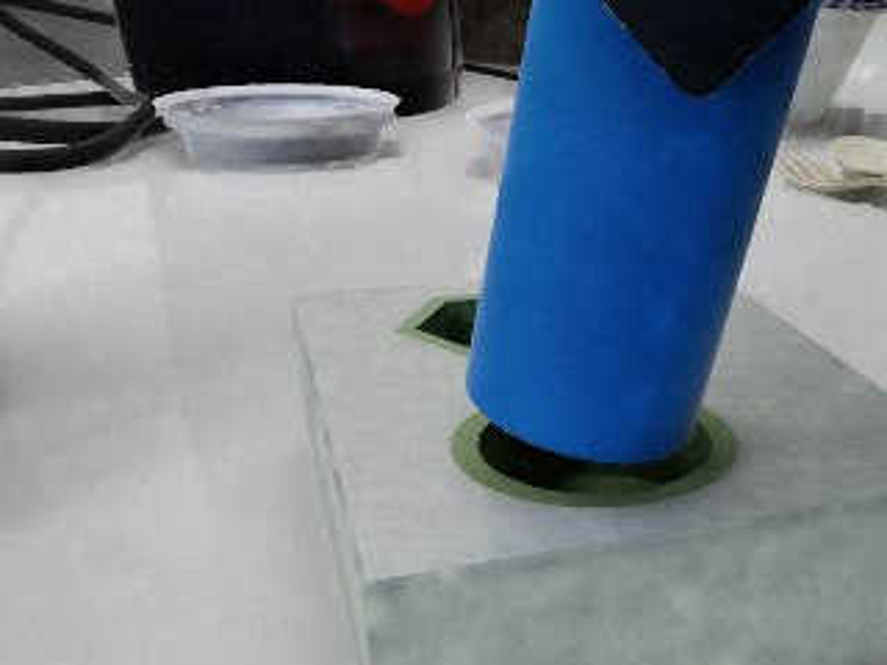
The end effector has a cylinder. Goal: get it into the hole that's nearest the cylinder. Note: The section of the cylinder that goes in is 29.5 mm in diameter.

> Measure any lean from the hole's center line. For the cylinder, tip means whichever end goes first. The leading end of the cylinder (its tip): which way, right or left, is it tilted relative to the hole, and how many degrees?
Left, 13°

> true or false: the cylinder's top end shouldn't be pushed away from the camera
false

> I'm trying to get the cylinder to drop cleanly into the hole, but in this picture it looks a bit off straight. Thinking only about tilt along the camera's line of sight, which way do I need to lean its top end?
Away from the camera

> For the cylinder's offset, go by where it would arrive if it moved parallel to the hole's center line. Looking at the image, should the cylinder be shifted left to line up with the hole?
No

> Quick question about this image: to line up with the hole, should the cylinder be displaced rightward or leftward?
It should be displaced rightward.
